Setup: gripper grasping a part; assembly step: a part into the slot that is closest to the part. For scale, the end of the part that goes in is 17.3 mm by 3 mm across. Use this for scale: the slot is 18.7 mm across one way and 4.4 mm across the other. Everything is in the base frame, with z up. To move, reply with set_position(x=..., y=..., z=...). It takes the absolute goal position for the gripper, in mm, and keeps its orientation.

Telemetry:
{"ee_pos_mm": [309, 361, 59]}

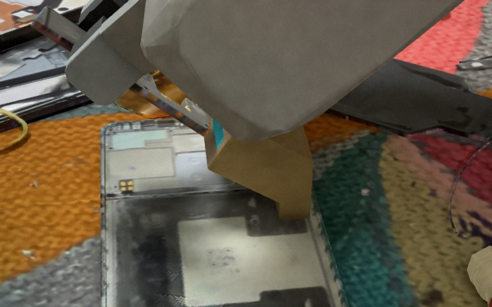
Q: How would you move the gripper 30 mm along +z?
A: set_position(x=309, y=361, z=89)
